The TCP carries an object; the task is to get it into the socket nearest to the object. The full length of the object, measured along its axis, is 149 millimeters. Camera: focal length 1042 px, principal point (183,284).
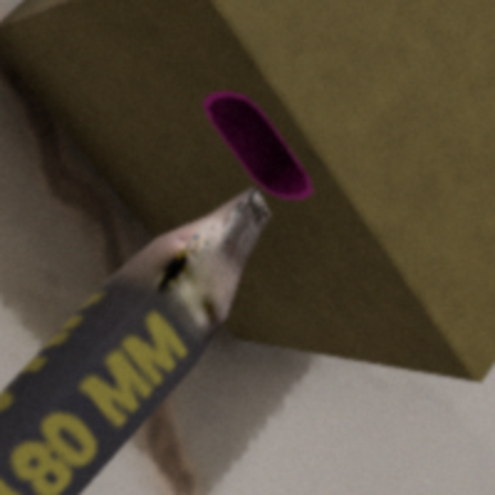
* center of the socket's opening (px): (257,147)
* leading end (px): (260,201)
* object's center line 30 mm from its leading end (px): (81,396)
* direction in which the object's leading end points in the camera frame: [0.64, -0.70, 0.32]
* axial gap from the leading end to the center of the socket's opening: 11.4 mm
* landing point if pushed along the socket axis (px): (319,134)
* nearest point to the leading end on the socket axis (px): (202,208)
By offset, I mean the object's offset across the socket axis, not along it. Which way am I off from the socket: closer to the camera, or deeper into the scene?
Closer to the camera.
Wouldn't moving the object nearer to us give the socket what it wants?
No
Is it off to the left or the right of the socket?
right
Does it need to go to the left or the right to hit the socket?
left
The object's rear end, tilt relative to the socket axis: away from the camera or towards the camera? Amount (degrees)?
away, 1°
